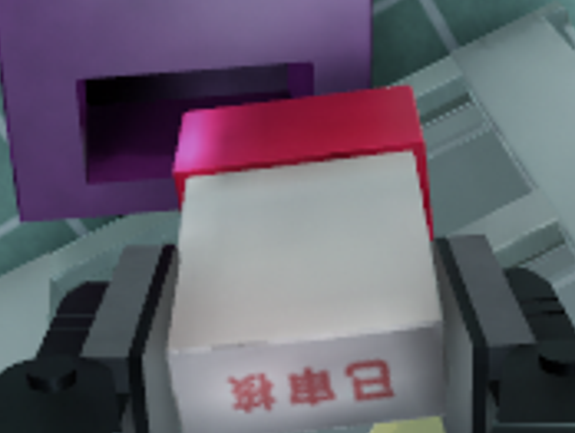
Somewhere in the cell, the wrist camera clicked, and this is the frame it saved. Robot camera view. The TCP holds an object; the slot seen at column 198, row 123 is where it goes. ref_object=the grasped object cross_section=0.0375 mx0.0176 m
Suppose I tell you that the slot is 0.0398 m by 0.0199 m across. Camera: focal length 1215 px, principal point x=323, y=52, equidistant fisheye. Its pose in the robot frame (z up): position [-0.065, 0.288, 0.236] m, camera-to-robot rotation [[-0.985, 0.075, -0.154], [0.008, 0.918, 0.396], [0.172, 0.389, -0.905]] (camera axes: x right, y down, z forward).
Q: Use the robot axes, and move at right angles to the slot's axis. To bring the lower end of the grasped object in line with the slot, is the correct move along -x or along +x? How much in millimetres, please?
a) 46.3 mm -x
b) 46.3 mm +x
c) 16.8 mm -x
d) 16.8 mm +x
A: d
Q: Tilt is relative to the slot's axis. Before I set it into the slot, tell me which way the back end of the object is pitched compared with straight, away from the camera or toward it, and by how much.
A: Toward the camera by 2°
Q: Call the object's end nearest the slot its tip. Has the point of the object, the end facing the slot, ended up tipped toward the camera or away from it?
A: Away from it
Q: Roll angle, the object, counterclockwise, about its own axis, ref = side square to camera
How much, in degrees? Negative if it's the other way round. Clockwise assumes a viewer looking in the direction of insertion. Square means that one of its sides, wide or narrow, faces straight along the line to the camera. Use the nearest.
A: 6
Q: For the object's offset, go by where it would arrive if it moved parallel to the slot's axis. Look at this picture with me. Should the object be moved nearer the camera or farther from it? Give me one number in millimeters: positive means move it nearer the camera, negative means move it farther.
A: +4.7 mm
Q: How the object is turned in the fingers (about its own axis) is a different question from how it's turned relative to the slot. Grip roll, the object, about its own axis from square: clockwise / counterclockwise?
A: counterclockwise
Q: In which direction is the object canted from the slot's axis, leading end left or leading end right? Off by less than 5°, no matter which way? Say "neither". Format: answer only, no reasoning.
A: right
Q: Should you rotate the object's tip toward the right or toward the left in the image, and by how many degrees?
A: Toward the left, 8°
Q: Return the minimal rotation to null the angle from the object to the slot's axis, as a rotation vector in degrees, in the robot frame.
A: [-1, -8, 0]
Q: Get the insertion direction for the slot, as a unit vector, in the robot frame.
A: [0.00, 0.00, -1.00]
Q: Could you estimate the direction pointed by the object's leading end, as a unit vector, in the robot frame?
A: [-0.15, 0.01, -0.99]
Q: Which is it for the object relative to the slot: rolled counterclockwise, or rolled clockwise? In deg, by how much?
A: counterclockwise, 7°
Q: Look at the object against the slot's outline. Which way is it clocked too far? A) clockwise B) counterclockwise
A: B
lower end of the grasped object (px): x=303, y=145
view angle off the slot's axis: 27°
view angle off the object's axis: 27°
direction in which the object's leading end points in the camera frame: [-0.03, -0.39, 0.92]
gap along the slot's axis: 7.9 mm
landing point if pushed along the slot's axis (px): x=296, y=123
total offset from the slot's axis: 16.9 mm
